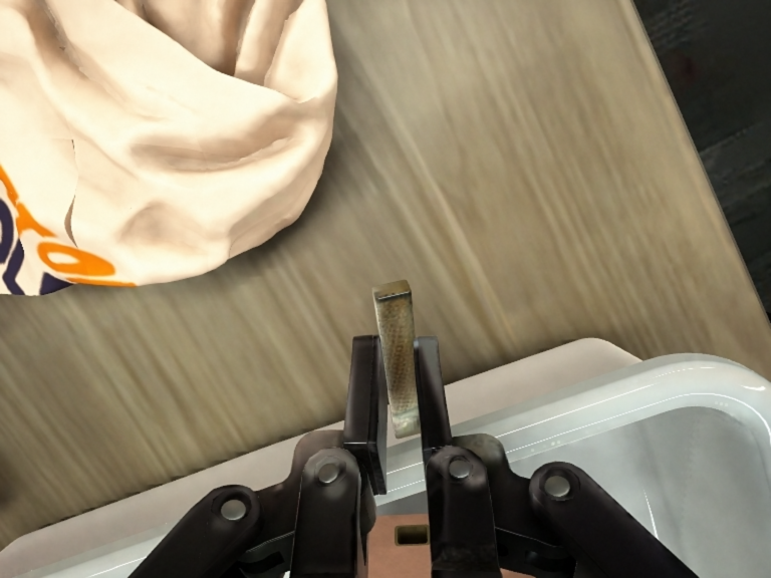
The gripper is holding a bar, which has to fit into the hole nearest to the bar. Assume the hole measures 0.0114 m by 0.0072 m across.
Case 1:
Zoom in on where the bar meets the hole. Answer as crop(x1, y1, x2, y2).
crop(250, 308, 520, 578)
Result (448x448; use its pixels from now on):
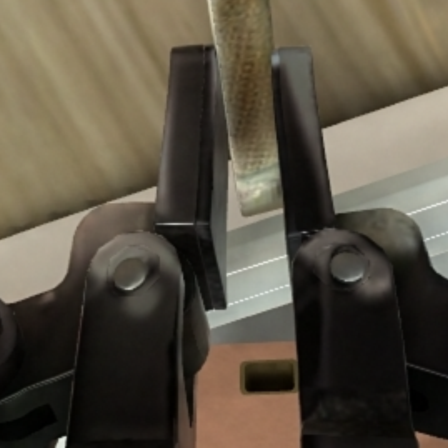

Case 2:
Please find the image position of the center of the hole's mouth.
(269, 376)

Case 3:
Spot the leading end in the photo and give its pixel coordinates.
(262, 202)

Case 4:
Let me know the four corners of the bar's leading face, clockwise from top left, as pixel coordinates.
(236, 198), (282, 186), (289, 207), (242, 219)

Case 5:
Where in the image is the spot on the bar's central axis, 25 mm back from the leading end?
(252, 119)

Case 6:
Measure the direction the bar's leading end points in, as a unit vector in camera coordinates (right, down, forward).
[0.10, 0.75, 0.66]

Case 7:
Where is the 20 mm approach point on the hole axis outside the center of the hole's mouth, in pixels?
(264, 322)

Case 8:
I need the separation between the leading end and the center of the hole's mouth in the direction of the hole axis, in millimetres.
60.1

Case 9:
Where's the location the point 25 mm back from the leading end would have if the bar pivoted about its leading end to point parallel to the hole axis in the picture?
(254, 104)

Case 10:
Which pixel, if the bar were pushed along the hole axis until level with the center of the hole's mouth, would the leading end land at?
(277, 385)

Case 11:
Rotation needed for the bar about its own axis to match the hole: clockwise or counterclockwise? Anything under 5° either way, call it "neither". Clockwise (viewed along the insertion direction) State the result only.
Clockwise

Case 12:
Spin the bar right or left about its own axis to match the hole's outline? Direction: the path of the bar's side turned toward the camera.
Left

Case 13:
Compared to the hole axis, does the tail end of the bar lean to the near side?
Yes

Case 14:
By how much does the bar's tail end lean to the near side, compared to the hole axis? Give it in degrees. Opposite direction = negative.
8

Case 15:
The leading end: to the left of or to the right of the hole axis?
Right

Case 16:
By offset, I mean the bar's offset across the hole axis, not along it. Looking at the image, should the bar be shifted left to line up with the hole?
Yes

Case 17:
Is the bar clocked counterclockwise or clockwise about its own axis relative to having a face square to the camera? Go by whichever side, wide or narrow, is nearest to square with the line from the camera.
Counterclockwise

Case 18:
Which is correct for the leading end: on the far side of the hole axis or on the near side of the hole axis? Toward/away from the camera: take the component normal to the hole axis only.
Near side

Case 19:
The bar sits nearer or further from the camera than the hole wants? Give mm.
Nearer, 2.4 mm.

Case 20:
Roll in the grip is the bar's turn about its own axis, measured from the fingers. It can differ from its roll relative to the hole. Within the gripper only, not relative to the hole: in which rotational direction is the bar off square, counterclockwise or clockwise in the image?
Counterclockwise

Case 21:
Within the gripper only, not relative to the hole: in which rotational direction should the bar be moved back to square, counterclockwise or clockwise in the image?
Clockwise

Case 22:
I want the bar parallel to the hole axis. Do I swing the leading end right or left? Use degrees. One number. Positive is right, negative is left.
-1

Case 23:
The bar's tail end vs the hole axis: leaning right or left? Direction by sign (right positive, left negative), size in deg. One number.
-1
